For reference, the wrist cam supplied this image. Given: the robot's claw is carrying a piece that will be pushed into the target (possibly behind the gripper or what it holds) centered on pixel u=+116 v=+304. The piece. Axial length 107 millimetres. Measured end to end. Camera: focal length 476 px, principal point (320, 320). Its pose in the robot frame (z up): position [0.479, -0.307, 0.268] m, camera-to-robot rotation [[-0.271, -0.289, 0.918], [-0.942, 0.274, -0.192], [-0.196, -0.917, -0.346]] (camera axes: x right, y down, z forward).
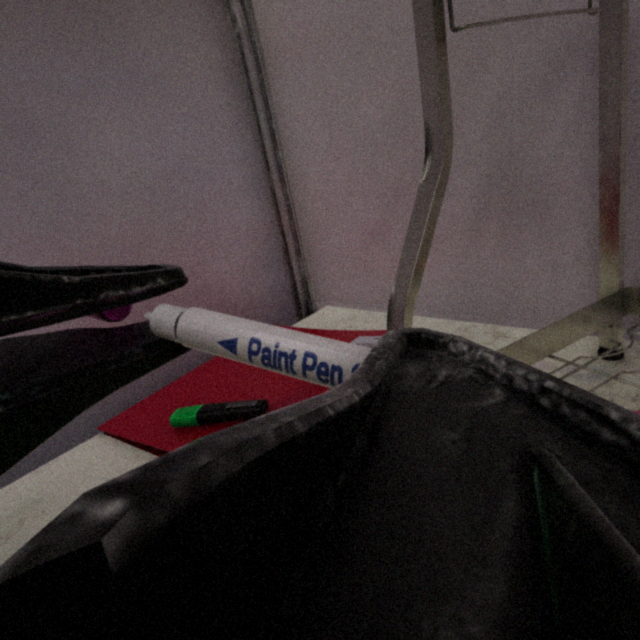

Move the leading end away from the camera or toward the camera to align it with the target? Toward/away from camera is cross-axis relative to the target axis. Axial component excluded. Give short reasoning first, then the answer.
Leading end at (145, 315), target at (116, 304)
Gap along the axis ≈ 29.7 mm
Pushed straight in, it lands at (88, 303)
Its miss has a component of 27.0 px toward the camera
Scale that way ≈ 3.44 px/mm
Offset = 27.0 / 3.44 = 7.8 mm
Answer: away
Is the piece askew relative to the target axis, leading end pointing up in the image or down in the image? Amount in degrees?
up, 2°
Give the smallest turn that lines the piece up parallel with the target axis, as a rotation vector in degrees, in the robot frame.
[-5, 7, -10]
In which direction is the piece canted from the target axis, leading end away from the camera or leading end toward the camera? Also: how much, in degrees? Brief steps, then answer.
If it were straight, the piece would be seen about 31° from end-on
It's seen about 44° from end-on
Its back end leans 44 - 31 = 13° away from the camera, so its leading end points toward the camera
Answer: toward, 13°
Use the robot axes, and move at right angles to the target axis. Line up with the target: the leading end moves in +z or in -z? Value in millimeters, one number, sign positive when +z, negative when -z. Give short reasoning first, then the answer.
Move down in the image ≈ -1.2 mm, along [-0.28, 0.47, -0.84]
Move away from the camera ≈ 7.8 mm, along [0.49, -0.68, -0.55]
z: -1.2 × -0.84 + 7.8 × -0.55 = -3.3 mm
Answer: -3.3
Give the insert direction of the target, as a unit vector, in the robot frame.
[0.82, 0.57, 0.04]
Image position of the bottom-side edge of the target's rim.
(112, 319)
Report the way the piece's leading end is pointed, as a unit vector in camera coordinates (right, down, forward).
[-0.88, -0.19, 0.44]
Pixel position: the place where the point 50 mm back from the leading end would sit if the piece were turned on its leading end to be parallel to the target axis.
(299, 348)
